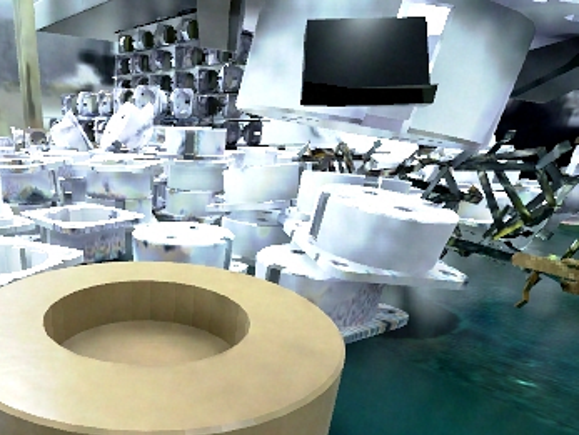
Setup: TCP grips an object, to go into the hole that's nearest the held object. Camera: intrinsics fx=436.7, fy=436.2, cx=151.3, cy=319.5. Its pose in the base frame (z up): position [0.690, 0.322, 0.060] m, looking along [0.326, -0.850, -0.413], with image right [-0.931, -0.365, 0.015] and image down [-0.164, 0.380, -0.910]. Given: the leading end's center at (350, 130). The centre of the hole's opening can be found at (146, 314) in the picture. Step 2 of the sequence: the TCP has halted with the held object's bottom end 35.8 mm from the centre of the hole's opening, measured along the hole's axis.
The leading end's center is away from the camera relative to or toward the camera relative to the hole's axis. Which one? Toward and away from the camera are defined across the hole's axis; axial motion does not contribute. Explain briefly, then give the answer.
Leading end at (350, 130), hole at (146, 314)
Gap along the axis ≈ 35.8 mm
Pushed straight in, it lands at (315, 314)
Its miss has a component of 15.7 px away from the camera
Scale that way ≈ 1.86 px/mm
Offset = 15.7 / 1.86 = 8.4 mm
Final answer: Away
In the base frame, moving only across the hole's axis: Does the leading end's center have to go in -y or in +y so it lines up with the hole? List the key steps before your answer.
Move right ≈ -34.8 mm, along [-0.99, -0.17, 0.00]
Move away from the camera ≈ -8.4 mm, along [0.17, -0.99, 0.00]
y: -34.8 × -0.17 + -8.4 × -0.99 = 14.2 mm
Final answer: +y
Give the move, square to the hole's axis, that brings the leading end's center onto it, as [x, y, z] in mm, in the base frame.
[32.9, 14.2, 0.0]
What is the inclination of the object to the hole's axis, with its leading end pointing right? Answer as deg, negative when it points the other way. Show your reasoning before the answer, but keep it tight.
Leading end at (350, 130)
10 mm back along its center line: (371, 66)
If it were straight, that would be at (362, 65)
The difference has a component of 9.4 px right
At about 6.34 px/mm, that's 9.4 / 6.34 = 1.5 mm
Its top leans asin(1.5 / 10) = 9° that way, so its leading end points left
Final answer: -9
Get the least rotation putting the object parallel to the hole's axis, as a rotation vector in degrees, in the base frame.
[-3, 8, 0]
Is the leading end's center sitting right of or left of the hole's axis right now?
Right
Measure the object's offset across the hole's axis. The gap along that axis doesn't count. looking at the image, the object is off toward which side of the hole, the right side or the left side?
the right side
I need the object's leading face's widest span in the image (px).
254
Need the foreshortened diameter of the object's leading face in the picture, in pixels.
11
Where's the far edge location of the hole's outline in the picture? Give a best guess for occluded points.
(164, 281)
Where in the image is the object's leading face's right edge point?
(473, 151)
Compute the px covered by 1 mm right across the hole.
4.7
